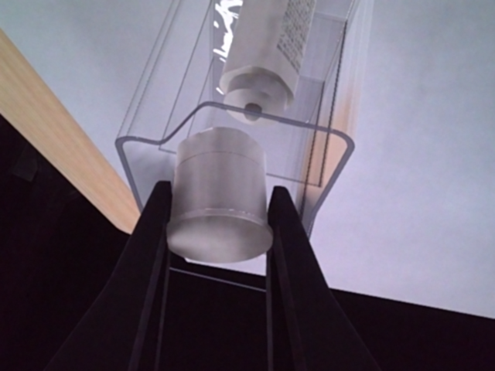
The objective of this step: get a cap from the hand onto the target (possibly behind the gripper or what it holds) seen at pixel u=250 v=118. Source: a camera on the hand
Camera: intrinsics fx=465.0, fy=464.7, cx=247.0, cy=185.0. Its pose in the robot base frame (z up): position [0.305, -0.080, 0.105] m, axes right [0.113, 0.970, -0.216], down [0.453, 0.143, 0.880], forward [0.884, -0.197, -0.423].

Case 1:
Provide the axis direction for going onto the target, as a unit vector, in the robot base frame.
[0.00, 0.00, -1.00]

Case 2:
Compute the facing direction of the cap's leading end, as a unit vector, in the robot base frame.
[0.10, -0.23, -0.97]

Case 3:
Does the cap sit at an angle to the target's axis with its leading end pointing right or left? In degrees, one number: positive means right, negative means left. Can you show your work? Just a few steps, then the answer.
Leading end at [221, 155]
20 mm back along its center line: [219, 219]
If it were straight, that would be at [202, 221]
The difference has a component of 15.5 px right
At about 3.95 px/mm, that's 15.5 / 3.95 = 3.9 mm
Its rear end leans asin(3.9 / 20) = 11° that way, so its leading end points left
Answer: -11

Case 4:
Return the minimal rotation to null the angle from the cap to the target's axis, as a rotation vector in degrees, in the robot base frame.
[13, 6, 0]

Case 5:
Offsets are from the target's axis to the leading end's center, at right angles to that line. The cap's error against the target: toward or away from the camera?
Toward

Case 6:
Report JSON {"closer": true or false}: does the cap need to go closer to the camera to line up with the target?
{"closer": false}

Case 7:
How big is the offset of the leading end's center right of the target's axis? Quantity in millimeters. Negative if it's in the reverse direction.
-5.5

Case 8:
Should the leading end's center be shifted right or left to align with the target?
right

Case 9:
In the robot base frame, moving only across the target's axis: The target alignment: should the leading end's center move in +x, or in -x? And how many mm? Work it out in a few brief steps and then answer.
Move right ≈ 5.5 mm, along [0.27, 0.96, 0.00]
Move away from the camera ≈ 7.9 mm, along [0.96, -0.27, 0.00]
x: 5.5 × 0.27 + 7.9 × 0.96 = 9.1 mm
Answer: 9.1 mm +x

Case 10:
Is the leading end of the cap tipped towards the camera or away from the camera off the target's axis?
away
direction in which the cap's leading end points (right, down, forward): [0.00, -0.84, 0.54]
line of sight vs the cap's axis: 54°
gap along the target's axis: 19.1 mm
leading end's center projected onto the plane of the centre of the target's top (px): [237, 99]
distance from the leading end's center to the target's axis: 9.6 mm
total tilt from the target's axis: 15°
